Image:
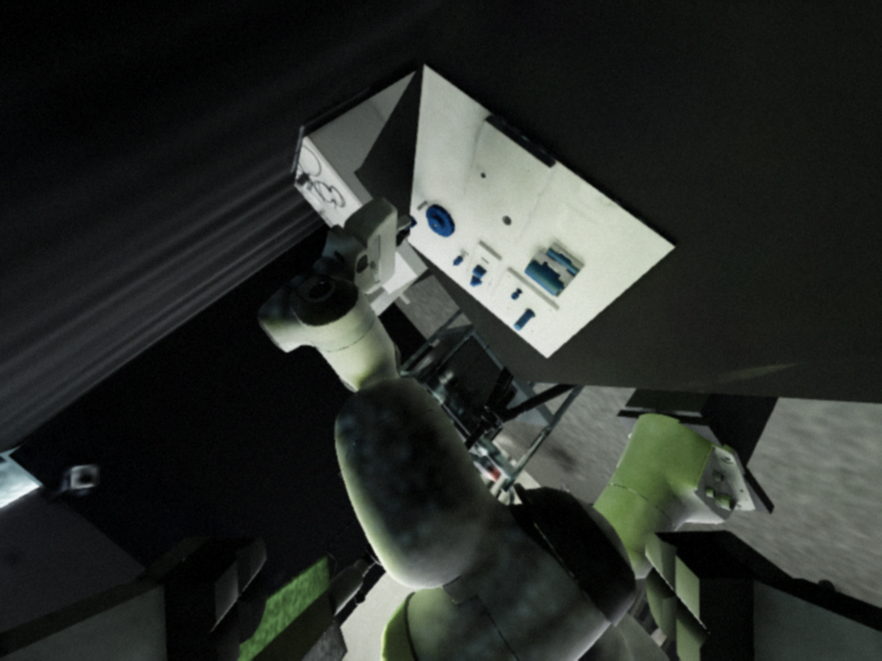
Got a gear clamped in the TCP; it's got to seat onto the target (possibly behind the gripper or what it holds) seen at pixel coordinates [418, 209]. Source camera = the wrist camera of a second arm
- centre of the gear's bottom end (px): x=412, y=219
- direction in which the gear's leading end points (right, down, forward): [0.65, -0.66, 0.37]
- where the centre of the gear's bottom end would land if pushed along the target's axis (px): x=419, y=213
